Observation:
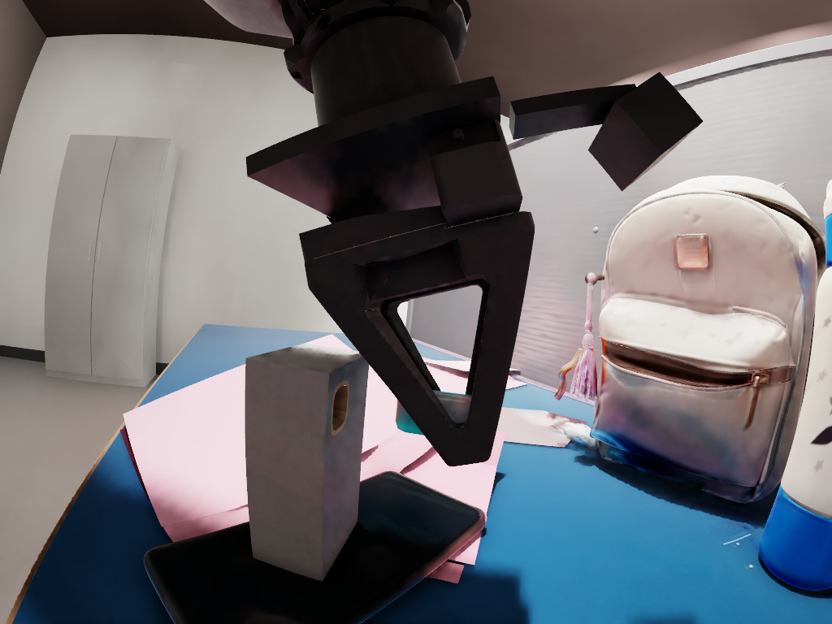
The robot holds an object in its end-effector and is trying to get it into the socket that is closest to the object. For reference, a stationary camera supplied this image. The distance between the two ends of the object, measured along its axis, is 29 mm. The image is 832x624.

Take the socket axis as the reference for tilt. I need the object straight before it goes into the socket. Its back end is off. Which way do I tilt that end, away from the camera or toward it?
Away from the camera.
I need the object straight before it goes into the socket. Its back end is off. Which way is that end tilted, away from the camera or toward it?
Toward the camera.
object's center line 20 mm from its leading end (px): [454, 416]
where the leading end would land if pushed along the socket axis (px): [340, 398]
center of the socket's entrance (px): [340, 407]
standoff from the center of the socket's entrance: 22 mm
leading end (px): [398, 408]
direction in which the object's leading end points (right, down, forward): [-0.97, -0.10, 0.20]
